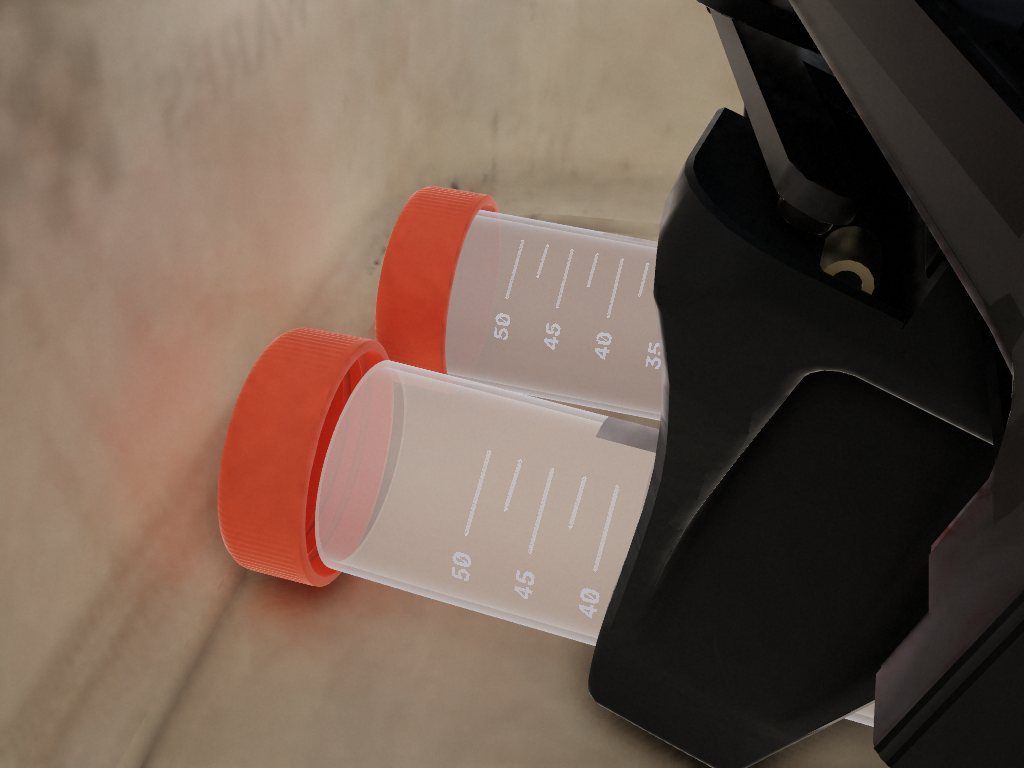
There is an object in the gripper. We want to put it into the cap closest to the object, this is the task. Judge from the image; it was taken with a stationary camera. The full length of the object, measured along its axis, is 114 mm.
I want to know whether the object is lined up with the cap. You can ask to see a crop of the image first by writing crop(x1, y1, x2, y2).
crop(270, 180, 850, 760)
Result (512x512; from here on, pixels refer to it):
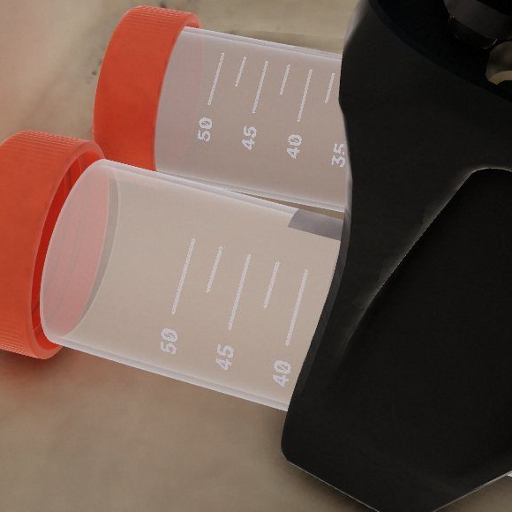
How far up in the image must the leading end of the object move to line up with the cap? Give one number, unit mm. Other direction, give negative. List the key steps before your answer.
Leading end at (83, 251), cap at (72, 250)
Gap along the axis ≈ 1.8 mm
Pushed straight in, it lands at (72, 248)
Its miss has a component of 1.5 px up in the image
Scale that way ≈ 6.36 px/mm
Offset = 1.5 / 6.36 = 0.2 mm
So: -0.2
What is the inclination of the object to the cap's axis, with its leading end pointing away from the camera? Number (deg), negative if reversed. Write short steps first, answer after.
Leading end at (83, 251)
30 mm back along its center line: (265, 301)
If it were straight, that would be at (268, 291)
The difference has a component of 0.9 px toward the camera
At about 0.67 px/mm, that's 0.9 / 0.67 = 1.3 mm
Its back end leans asin(1.3 / 30) = 2° that way, so its leading end points away from the camera
So: +2
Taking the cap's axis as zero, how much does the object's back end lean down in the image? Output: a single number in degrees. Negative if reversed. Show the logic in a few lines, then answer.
Leading end at (83, 251)
30 mm back along its center line: (265, 301)
If it were straight, that would be at (268, 291)
The difference has a component of 10.2 px down in the image
At about 6.64 px/mm, that's 10.2 / 6.64 = 1.5 mm
Its back end leans asin(1.5 / 30) = 3° that way, so its leading end points up in the image
So: +3
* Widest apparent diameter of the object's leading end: 190 px
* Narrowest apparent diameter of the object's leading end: 64 px
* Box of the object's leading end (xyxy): [39, 159, 120, 343]
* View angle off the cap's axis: 73°
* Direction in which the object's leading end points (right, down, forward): [-0.94, -0.24, 0.23]
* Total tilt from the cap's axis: 4°
